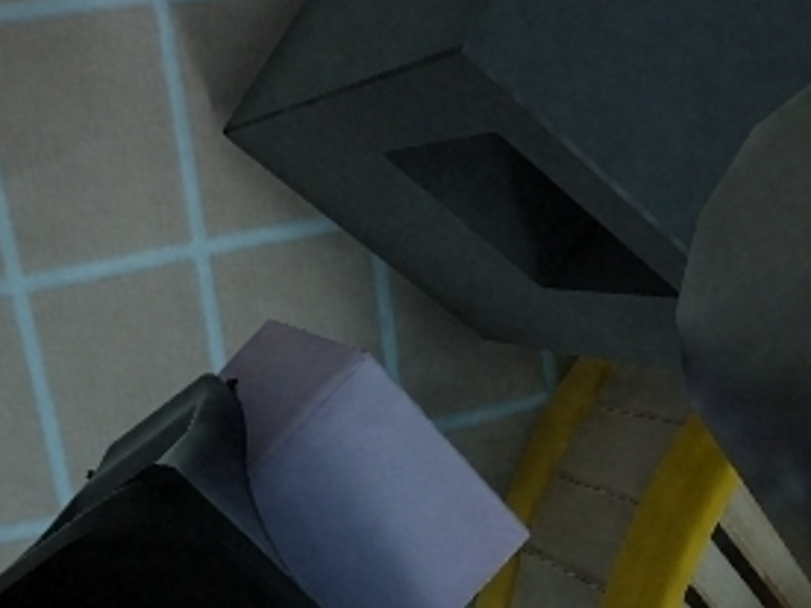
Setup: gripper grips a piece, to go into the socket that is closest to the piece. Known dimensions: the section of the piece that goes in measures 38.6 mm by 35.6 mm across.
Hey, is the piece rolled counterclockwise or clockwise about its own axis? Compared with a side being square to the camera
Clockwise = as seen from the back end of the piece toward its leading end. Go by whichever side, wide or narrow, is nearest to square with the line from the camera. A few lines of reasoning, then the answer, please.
Across its leading end, its midline runs from [315, 329] to [468, 497]
Square to the camera, that would run from [302, 332] to [487, 502]
So it's rolled about 26° clockwise
Answer: clockwise

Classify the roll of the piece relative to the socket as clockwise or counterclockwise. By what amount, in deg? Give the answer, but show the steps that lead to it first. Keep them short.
Across its leading end, its midline runs from [315, 329] to [468, 497]
Matched to the socket, that would run from [312, 328] to [471, 499]
So it's rolled about 4° clockwise
Answer: clockwise, 4°

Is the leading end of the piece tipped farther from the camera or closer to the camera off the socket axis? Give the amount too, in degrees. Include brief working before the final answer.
If it were straight, the piece would be seen about 84° from end-on
It's seen about 80° from end-on
Its back end leans 84 - 80 = 4° closer to the camera, so its leading end points farther from the camera
Answer: farther, 4°

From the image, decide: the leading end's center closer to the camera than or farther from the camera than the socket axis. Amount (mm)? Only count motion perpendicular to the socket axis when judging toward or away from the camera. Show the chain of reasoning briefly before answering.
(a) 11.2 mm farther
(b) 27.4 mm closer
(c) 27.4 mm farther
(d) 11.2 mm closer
Leading end at [395, 417], socket at [522, 221]
Gap along the axis ≈ 36.0 mm
Pushed straight in, it lands at [537, 201]
Its miss has a component of 24.0 px closer to the camera
Scale that way ≈ 2.15 px/mm
Offset = 24.0 / 2.15 = 11.2 mm
Answer: d

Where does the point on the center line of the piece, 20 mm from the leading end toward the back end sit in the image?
[299, 521]

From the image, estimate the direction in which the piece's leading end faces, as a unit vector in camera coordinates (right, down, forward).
[0.68, -0.74, 0.04]

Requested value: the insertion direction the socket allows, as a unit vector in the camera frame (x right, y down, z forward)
[0.55, -0.84, -0.04]

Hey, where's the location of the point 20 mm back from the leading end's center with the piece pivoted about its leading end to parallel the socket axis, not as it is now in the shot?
[317, 535]
